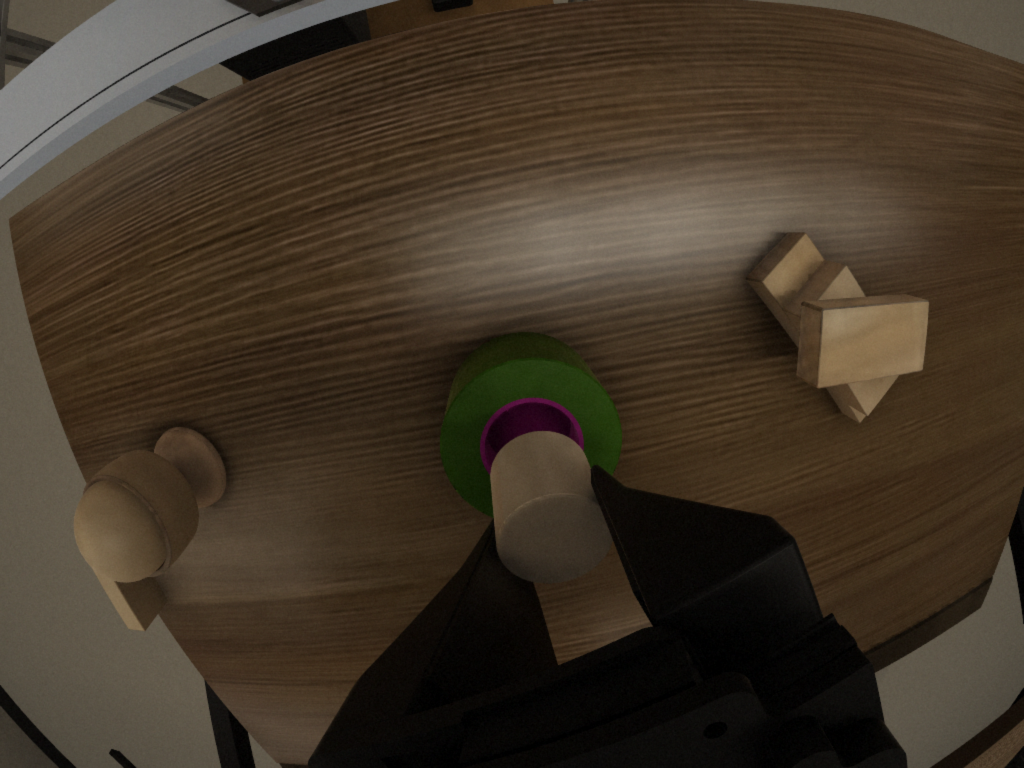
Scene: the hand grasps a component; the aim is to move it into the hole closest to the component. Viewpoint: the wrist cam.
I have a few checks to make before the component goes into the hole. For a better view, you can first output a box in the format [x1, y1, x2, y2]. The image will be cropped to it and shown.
[420, 340, 650, 570]
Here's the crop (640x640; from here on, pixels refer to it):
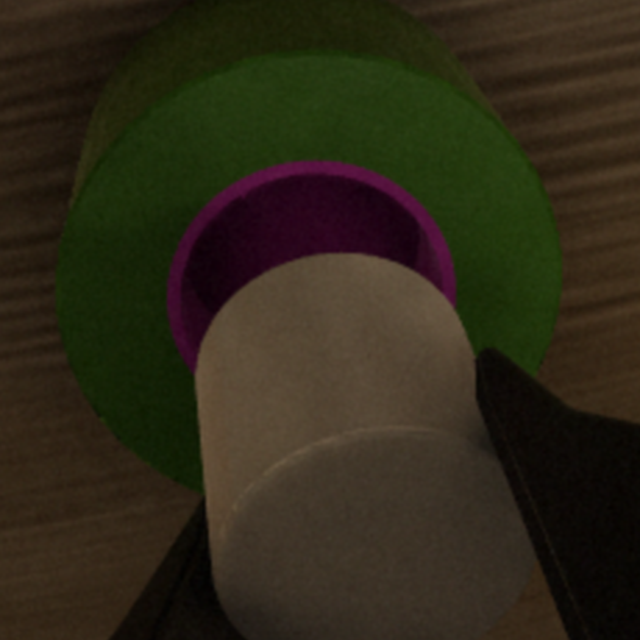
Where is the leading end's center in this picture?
(333, 372)
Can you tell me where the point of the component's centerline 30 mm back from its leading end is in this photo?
(377, 562)
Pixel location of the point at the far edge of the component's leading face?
(354, 479)
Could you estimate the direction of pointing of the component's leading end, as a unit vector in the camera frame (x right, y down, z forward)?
[-0.08, -0.40, 0.91]
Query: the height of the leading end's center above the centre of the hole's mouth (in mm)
17.4 mm
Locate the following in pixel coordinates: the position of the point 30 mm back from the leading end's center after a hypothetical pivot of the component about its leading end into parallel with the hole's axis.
(366, 533)
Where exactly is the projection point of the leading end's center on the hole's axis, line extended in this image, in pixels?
(326, 369)
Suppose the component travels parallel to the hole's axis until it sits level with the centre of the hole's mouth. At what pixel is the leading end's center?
(319, 303)
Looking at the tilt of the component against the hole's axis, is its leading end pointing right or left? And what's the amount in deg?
left, 1 deg
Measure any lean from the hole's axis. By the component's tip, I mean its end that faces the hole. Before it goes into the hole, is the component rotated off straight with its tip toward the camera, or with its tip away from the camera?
It's rotated with its tip toward the camera.
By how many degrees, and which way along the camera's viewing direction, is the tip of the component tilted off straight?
7° toward the camera
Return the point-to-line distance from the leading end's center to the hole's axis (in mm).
0.9 mm
